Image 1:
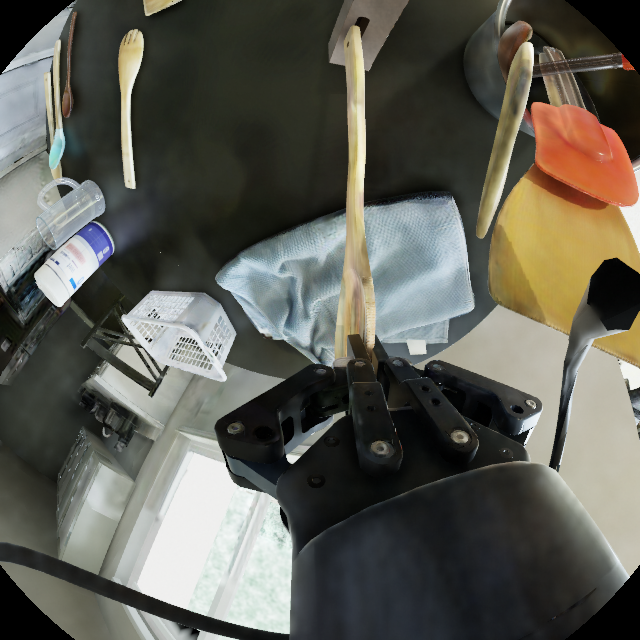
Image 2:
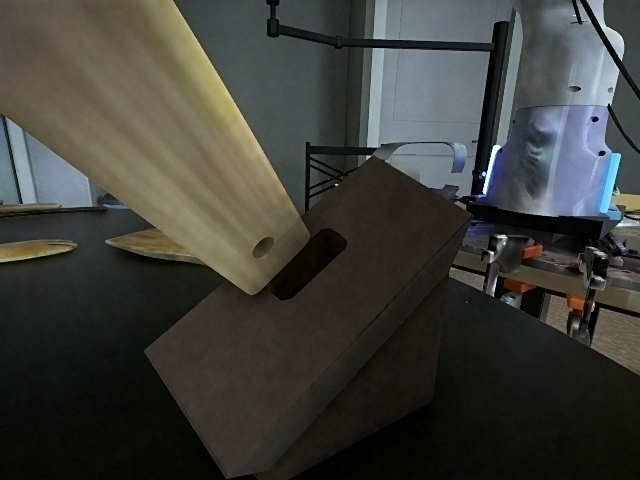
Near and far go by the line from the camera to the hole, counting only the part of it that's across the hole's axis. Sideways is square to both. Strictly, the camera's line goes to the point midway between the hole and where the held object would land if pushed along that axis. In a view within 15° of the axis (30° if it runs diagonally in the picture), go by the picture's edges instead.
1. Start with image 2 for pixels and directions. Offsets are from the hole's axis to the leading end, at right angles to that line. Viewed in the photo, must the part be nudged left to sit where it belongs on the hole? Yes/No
No

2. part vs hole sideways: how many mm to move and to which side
7.6 mm, right

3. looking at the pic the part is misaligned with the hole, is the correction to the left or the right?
to the right

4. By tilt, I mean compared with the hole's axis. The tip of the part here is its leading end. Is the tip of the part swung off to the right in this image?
Yes.

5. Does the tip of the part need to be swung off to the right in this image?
No.

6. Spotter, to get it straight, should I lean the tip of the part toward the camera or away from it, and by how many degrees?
Toward the camera, 4.6°

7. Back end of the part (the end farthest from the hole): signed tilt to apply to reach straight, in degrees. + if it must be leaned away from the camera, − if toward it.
4.6°
